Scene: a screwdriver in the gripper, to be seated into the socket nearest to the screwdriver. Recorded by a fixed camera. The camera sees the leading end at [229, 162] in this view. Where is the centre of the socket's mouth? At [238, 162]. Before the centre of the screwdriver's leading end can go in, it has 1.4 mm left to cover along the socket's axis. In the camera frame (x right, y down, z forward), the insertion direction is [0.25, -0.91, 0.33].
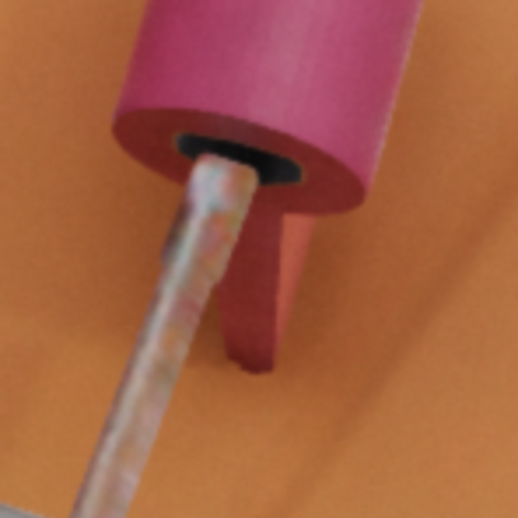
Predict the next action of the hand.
Swing the screwdriver's back end 4.3° right, pivoting on its leading end. Shift the screwdriver 3.4 mm to the far side. Then slide it straight in.
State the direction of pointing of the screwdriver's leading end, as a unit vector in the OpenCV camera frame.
[0.33, -0.89, 0.33]
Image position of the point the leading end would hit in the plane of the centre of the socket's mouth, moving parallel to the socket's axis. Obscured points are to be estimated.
[234, 146]
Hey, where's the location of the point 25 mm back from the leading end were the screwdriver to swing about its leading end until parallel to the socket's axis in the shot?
[146, 451]
